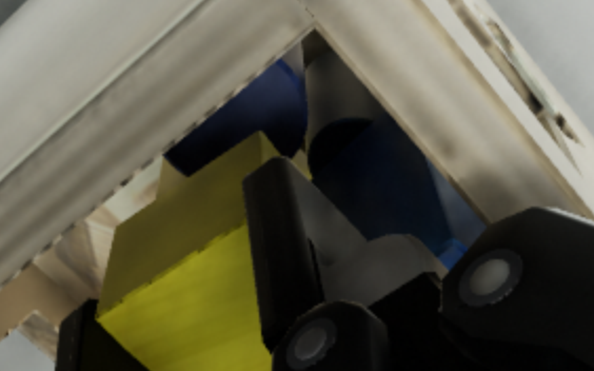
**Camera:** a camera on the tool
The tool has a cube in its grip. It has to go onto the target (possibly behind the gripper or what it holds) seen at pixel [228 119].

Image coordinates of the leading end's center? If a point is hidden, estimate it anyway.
(238, 243)
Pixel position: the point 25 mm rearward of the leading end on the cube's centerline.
(238, 328)
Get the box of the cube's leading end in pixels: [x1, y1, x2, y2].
[113, 127, 363, 346]
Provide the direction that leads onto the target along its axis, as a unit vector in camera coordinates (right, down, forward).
[0.08, -0.52, 0.85]
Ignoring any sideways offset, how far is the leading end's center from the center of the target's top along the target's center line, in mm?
26.7 mm
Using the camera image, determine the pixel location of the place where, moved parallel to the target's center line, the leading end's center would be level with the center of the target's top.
(241, 170)
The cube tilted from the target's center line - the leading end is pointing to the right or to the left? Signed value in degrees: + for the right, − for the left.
-1
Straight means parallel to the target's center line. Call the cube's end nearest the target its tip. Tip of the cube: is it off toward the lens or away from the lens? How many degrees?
Away from the lens, 2°
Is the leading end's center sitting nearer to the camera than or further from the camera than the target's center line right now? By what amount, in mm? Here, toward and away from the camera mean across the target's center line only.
further, 10.1 mm
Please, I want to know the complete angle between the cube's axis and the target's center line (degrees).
2°
